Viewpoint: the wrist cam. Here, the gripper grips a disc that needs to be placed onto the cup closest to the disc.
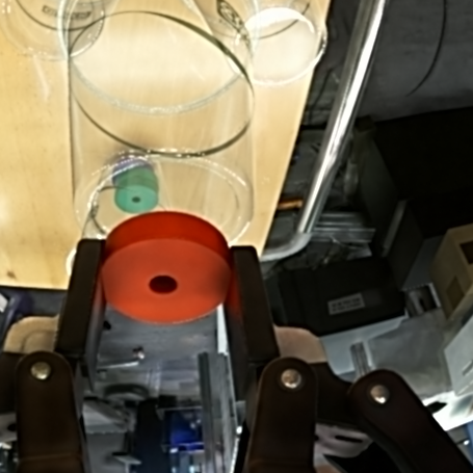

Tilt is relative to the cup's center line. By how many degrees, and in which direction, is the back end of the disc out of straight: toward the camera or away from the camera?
9.3°, toward the camera
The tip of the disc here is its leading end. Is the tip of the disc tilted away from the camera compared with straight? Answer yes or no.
yes
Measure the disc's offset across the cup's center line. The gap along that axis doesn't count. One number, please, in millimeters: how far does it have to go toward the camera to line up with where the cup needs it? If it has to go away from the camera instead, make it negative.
+10.3 mm
